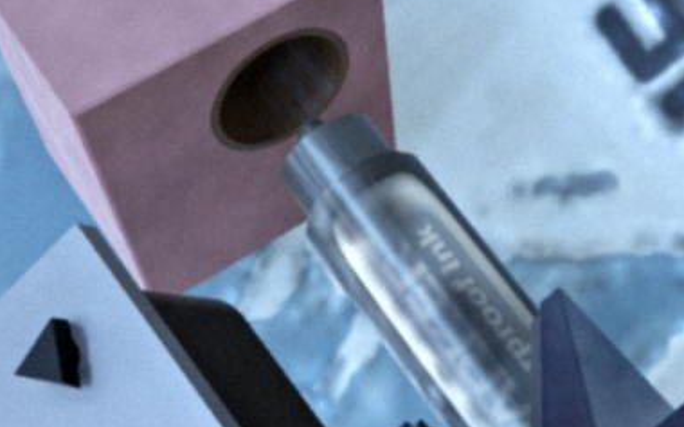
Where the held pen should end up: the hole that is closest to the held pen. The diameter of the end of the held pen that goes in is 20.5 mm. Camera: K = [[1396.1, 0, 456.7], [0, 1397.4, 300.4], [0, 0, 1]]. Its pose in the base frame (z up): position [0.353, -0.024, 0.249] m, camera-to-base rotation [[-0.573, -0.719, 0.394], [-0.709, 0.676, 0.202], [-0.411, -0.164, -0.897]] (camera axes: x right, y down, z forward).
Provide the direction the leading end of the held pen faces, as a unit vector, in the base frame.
[1.00, -0.03, 0.08]
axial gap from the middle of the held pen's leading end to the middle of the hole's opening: 7 mm
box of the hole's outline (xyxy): [219, 35, 341, 144]
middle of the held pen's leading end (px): [305, 122]
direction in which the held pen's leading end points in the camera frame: [-0.58, -0.75, 0.31]

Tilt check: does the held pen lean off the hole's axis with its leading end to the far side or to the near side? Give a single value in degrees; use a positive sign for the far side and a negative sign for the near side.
-5

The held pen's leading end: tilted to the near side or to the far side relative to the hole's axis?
near side
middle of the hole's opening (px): [281, 91]
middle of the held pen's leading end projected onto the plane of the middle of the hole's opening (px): [280, 92]
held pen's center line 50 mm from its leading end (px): [500, 377]
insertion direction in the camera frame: [-0.57, -0.72, 0.39]
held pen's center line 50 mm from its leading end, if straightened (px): [498, 367]

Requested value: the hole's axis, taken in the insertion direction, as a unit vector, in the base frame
[1.00, 0.00, 0.00]

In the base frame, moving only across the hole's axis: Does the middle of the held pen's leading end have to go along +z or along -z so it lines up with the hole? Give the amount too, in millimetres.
0 mm
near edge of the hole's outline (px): [254, 57]
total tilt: 5 degrees
